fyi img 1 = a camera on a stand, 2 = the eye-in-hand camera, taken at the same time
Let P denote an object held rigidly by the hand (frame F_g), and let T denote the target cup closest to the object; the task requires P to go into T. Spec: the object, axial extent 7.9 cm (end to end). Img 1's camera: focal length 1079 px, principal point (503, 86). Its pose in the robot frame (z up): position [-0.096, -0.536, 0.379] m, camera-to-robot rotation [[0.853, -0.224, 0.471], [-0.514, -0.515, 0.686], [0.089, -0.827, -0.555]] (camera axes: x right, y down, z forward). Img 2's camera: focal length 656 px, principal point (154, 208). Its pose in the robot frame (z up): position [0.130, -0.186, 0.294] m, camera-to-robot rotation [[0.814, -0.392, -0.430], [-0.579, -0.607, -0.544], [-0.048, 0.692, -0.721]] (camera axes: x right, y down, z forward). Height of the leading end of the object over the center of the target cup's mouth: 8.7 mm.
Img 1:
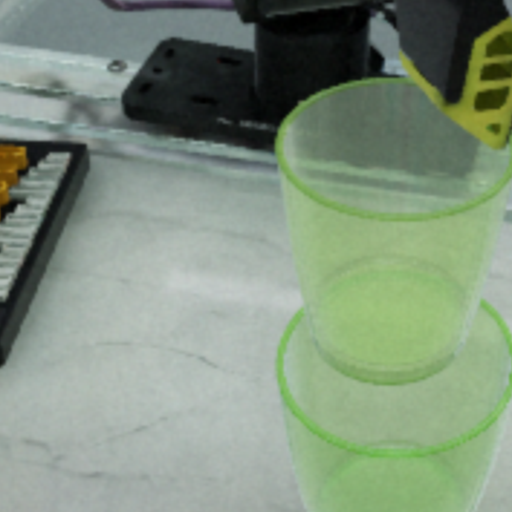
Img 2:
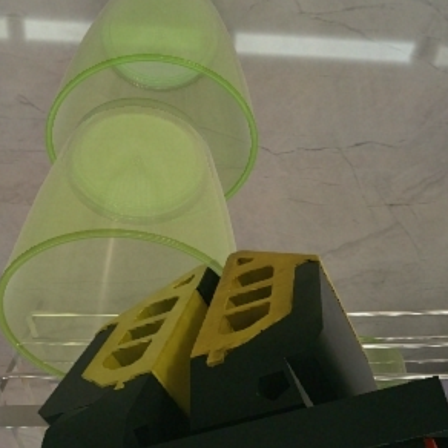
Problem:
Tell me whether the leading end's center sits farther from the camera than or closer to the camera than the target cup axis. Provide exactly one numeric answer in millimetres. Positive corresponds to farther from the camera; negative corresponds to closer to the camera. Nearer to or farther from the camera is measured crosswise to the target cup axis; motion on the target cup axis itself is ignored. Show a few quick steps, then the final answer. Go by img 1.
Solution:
Img 1: leading end at (389, 327), target cup at (398, 354)
Img 2: leading end at (138, 155), target cup at (151, 149)
Let g be the gap along the axis, d the offset away from img 1's camera, and s the offset to the right in img 1
s ≈ -3.6 mm
In img 1 it looks 8.9 mm out along the axis: 0.67 g + 0.74 d + 0.01 s = 8.9
In img 2 it looks 2.9 mm out along the axis: 0.63 g - 0.77 d - 0.15 s = 2.9
Solving: g = 8.8 mm, d = 4.1 mm
So: 4.1
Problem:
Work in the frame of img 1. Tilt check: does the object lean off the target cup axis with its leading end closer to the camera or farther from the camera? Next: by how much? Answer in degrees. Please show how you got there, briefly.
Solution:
If it were straight, the object would be seen about 43° from end-on
It's seen about 45° from end-on
Its rear end leans 45 - 43 = 2° farther from the camera, so its leading end points closer to the camera
So: Closer, 2°
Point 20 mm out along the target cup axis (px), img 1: (401, 313)
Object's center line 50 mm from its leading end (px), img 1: (395, 214)
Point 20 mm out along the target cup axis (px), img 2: (148, 183)
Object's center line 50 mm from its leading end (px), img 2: (128, 250)
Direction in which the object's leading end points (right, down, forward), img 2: [0.05, -0.67, 0.74]
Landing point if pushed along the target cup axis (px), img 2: (140, 141)
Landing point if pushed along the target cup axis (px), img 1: (388, 345)
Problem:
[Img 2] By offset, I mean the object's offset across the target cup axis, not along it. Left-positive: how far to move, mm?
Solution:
-4.4 mm
